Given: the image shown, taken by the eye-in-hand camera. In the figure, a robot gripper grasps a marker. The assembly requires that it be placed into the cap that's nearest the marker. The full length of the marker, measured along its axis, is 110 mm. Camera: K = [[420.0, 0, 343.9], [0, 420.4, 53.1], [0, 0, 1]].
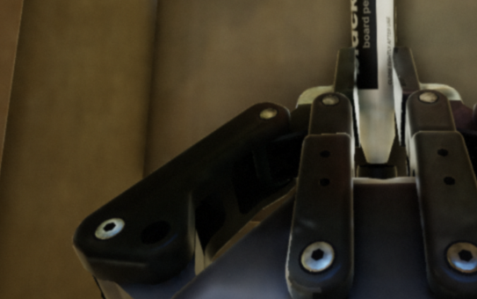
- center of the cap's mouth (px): (376, 166)
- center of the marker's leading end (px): (377, 161)
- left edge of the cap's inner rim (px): (357, 166)
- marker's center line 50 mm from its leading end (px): (374, 34)
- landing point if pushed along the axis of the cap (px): (377, 166)
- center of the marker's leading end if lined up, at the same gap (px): (376, 161)
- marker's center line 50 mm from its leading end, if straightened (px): (374, 36)

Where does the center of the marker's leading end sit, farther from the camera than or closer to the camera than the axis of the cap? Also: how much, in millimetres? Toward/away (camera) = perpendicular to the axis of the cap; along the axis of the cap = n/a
Hard to tell from this view: somewhere between 8 mm closer and 11 mm farther. I'd look again from closer, or from another side.

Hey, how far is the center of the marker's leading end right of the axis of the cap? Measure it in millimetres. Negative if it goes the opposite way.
0

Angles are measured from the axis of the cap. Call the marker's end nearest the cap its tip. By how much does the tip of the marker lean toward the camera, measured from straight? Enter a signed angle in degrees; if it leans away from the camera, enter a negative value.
-8°

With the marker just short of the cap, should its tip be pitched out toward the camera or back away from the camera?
Out toward the camera
